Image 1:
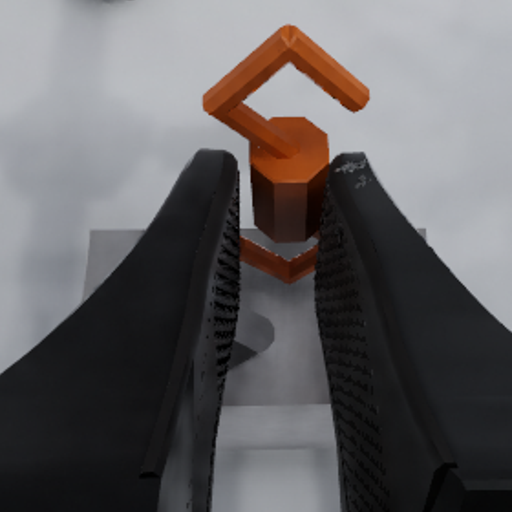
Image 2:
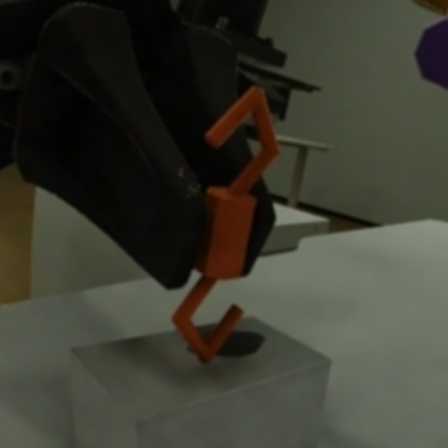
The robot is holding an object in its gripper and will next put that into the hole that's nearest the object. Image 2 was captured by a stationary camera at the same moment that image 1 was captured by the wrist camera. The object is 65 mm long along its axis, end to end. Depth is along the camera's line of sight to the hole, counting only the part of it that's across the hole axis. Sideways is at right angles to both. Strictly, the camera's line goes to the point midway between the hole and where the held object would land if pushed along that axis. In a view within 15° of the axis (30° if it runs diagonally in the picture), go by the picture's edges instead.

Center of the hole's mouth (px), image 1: (199, 334)
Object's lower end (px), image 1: (289, 277)
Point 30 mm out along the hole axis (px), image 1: (178, 269)
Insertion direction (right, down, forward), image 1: [-0.07, 0.45, 0.89]
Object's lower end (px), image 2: (204, 361)
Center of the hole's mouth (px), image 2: (227, 343)
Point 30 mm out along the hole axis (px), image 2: (241, 238)
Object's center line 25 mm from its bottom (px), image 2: (218, 265)
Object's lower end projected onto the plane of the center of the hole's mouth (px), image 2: (203, 370)
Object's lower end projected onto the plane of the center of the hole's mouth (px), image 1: (289, 281)

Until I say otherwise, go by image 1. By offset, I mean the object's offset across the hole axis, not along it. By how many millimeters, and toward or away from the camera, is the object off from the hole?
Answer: 7.3 mm away from the camera.

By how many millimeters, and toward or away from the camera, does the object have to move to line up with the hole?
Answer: 7.3 mm toward the camera.

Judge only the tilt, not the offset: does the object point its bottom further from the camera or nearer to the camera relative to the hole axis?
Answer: Nearer

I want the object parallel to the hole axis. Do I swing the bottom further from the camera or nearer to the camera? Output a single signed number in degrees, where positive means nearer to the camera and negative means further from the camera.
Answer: -3

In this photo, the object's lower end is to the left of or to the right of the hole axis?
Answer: Right
